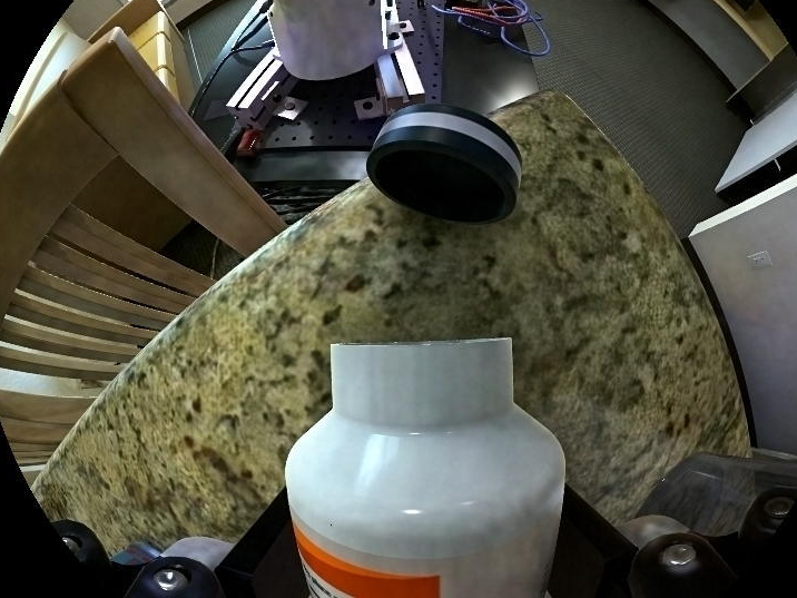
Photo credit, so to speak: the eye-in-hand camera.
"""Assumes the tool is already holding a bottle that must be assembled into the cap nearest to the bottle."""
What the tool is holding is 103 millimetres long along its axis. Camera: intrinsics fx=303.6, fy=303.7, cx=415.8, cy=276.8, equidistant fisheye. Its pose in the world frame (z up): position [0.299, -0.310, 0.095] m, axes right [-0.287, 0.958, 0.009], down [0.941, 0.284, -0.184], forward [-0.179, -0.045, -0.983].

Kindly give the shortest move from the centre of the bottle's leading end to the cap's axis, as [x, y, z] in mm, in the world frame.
[0.0, -5.9, -16.2]

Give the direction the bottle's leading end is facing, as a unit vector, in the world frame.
[-0.95, -0.32, -0.01]

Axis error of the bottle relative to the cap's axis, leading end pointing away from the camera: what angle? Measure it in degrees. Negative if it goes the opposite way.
1

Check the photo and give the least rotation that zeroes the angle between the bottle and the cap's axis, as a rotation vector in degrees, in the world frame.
[0, 1, -19]

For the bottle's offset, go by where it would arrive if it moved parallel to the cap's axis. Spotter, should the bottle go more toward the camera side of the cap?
No

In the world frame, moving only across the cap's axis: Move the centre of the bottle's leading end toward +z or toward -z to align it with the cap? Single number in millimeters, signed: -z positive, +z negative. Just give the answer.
16.2

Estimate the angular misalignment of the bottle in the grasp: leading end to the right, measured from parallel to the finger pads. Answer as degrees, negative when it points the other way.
0

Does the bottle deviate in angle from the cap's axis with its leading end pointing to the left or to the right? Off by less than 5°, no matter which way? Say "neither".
left

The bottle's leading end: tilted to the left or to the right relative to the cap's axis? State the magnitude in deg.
left, 19°

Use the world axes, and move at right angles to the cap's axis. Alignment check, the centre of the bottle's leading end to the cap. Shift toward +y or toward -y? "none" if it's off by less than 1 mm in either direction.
-y

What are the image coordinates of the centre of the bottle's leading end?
(421, 342)

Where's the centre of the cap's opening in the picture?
(438, 191)

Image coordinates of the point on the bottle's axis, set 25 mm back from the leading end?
(425, 473)

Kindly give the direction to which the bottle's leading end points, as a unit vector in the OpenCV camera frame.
[-0.03, -0.98, 0.20]

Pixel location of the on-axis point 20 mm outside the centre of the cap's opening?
(416, 263)

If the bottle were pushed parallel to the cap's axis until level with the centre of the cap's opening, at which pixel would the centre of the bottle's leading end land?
(471, 165)

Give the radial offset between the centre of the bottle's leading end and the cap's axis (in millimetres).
17.2 mm
